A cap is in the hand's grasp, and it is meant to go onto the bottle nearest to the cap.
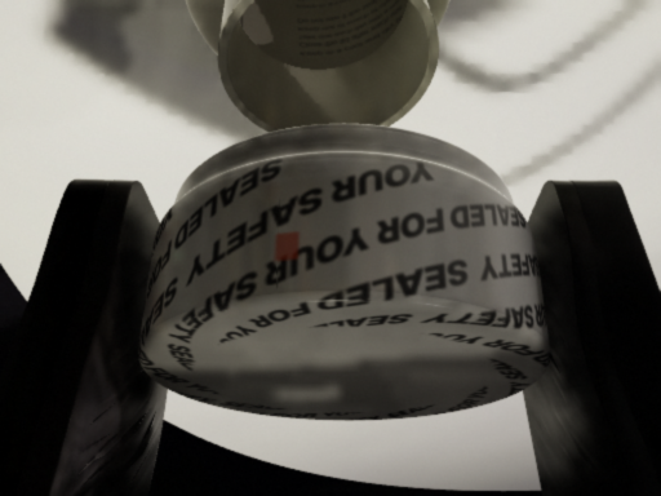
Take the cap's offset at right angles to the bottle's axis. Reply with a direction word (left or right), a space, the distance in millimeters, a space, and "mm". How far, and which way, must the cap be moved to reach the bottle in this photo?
right 0.6 mm
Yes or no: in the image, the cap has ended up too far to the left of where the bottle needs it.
Yes
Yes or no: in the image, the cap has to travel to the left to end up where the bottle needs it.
No
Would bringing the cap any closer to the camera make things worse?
Yes
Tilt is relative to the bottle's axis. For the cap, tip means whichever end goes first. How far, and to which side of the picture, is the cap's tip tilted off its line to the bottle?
6° to the right
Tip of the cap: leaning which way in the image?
Right
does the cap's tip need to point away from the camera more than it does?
yes
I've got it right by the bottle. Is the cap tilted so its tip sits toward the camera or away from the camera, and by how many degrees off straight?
Tip toward the camera, 6°
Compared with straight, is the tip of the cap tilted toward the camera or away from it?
The tip is tilted 6° toward the camera.
